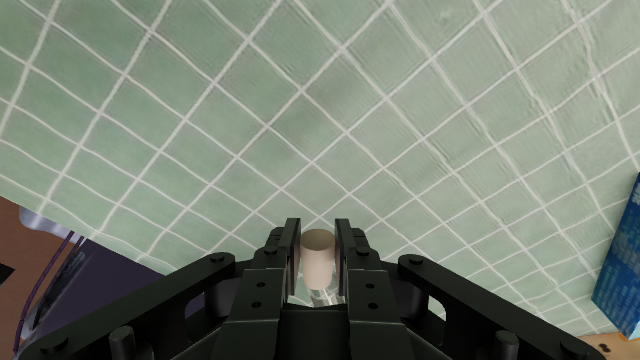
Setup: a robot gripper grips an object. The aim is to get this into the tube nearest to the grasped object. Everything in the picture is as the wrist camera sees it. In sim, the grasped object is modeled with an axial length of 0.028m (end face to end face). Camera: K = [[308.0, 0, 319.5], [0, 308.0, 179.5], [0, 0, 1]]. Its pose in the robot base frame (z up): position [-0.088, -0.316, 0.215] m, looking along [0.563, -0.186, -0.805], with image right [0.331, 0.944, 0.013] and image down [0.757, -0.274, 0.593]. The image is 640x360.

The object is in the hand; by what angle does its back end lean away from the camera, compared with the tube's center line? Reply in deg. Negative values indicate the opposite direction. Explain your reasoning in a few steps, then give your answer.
Leading end at (317, 280)
20 mm back along its center line: (317, 250)
If it were straight, that would be at (308, 257)
The difference has a component of 3.7 px farther from the camera
At about 1.49 px/mm, that's 3.7 / 1.49 = 2.5 mm
Its back end leans asin(2.5 / 20) = 7° that way, so its leading end points closer to the camera
So: 7
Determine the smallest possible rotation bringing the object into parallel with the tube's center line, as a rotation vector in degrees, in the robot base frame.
[1, 12, 13]
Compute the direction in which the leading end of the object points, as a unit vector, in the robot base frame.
[0.92, -0.33, 0.19]
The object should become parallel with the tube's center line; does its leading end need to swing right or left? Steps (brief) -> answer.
Leading end at (317, 280)
20 mm back along its center line: (317, 250)
If it were straight, that would be at (308, 257)
The difference has a component of 10.7 px right
At about 1.95 px/mm, that's 10.7 / 1.95 = 5.5 mm
Its back end leans asin(5.5 / 20) = 16° that way, so its leading end points left
So: Right
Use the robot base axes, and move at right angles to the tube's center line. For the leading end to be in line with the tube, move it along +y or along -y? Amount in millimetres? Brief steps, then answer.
Move right ≈ 2.2 mm, along [0.10, 0.95, -0.29]
Move farther from the camera ≈ -0.1 mm, along [-0.05, -0.29, -0.96]
y: 2.2 × 0.95 + -0.1 × -0.29 = 2.1 mm
So: 2.1 mm +y
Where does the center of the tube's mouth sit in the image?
(322, 282)
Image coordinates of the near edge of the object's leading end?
(321, 290)
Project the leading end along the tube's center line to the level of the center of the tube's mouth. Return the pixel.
(319, 284)
